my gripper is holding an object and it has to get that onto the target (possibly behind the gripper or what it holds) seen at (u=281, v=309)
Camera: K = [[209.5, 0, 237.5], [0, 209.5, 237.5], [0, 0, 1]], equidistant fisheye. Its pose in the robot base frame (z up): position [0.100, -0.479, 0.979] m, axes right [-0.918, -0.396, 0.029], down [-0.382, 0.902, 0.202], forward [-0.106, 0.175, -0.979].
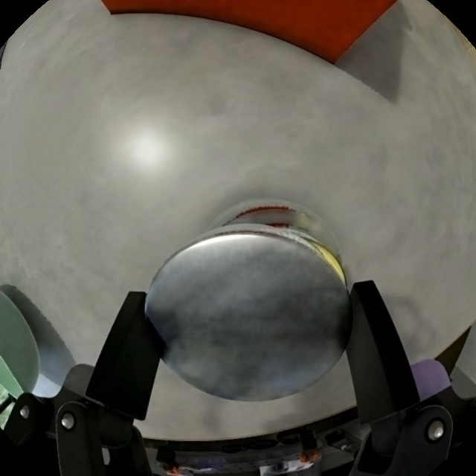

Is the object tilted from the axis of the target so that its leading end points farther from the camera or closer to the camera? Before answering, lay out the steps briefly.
Leading end at (248, 318)
10 mm back along its center line: (245, 336)
If it were straight, that would be at (250, 336)
The difference has a component of 1.2 px closer to the camera
At about 2.57 px/mm, that's 1.2 / 2.57 = 0.5 mm
Its tail end leans asin(0.5 / 10) = 3° that way, so its leading end points farther from the camera
=> Farther

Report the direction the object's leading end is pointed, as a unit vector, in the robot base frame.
[-0.13, -0.05, -0.99]

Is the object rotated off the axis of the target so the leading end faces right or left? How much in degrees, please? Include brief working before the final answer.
Leading end at (248, 318)
10 mm back along its center line: (245, 336)
If it were straight, that would be at (250, 336)
The difference has a component of 4.4 px left
At about 3.38 px/mm, that's 4.4 / 3.38 = 1.3 mm
Its tail end leans asin(1.3 / 10) = 7° that way, so its leading end points right
=> 7 degrees right

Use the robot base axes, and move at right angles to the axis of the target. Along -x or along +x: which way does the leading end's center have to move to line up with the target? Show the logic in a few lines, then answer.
Move right ≈ 12.2 mm, along [-0.77, -0.63, 0.00]
Move farther from the camera ≈ 5.7 mm, along [-0.63, 0.77, 0.00]
x: 12.2 × -0.77 + 5.7 × -0.63 = -13.0 mm
=> -x

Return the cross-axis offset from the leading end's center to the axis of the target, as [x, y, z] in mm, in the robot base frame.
[-13.1, -3.3, 0.0]

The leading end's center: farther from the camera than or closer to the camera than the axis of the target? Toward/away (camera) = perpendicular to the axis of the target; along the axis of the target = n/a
Closer

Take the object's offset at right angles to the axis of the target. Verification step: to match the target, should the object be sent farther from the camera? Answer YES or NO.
YES

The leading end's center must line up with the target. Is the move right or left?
Right

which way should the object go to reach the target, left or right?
right
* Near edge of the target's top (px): (263, 238)
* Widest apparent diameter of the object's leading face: 181 px
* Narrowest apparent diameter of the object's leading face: 155 px
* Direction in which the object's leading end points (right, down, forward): [0.11, -0.19, 0.98]
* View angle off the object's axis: 33 degrees
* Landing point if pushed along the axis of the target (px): (246, 306)
